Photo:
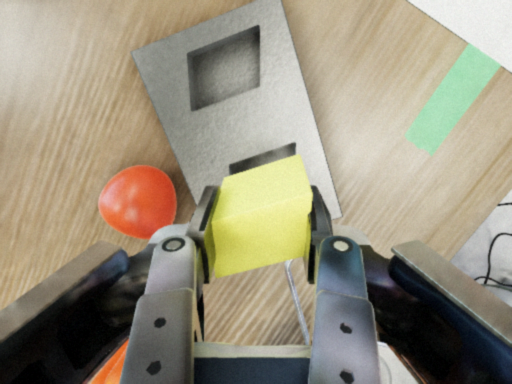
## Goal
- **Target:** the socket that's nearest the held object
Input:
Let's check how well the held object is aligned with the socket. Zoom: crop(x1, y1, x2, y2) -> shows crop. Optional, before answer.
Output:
crop(150, 100, 330, 280)
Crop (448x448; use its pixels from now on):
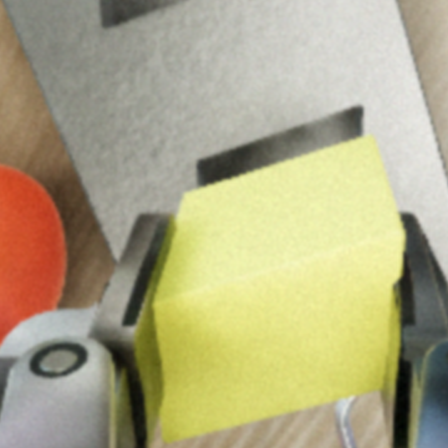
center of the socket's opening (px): (279, 195)
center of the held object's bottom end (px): (276, 227)
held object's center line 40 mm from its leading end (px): (272, 346)
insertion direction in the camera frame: [0.02, -0.28, 0.96]
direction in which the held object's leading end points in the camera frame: [0.03, -0.46, 0.89]
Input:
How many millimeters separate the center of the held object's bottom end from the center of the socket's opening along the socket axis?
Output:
Can't tell exactly when looking along the axis: probably 16 to 34 mm. A look from the side would settle it.
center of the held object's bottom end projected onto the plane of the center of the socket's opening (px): (277, 197)
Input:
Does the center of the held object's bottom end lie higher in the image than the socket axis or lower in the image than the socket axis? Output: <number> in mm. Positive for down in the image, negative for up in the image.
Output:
0.4
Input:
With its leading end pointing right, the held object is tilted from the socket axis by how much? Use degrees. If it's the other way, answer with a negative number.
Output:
0.6
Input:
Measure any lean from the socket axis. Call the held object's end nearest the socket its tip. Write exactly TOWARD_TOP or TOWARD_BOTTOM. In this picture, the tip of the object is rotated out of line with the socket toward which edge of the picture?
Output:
TOWARD_TOP
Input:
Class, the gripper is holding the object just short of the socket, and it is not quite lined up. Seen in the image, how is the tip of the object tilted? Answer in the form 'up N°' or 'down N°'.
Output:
up 11.1°
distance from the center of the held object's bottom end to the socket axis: 0.6 mm
